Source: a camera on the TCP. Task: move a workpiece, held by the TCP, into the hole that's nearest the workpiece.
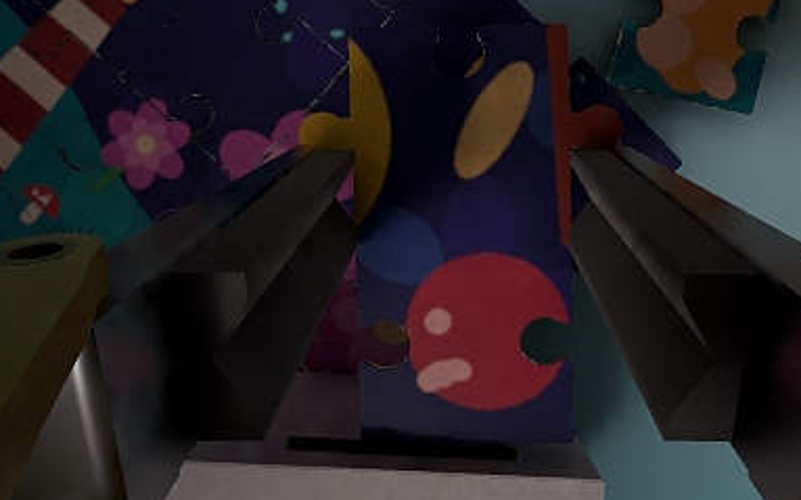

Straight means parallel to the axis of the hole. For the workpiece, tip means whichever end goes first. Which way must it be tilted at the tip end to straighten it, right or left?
left
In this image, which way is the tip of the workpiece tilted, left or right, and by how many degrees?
Right, 6 degrees
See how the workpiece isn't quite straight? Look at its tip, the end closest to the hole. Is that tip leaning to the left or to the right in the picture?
Right
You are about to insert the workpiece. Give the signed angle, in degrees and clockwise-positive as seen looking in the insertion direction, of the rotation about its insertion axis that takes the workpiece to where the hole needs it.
-4°
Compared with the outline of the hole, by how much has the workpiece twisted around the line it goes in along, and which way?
Clockwise, 4°.
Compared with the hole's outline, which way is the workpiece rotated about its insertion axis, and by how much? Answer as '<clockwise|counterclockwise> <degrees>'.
clockwise 4
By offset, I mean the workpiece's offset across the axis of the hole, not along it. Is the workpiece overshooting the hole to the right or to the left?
right
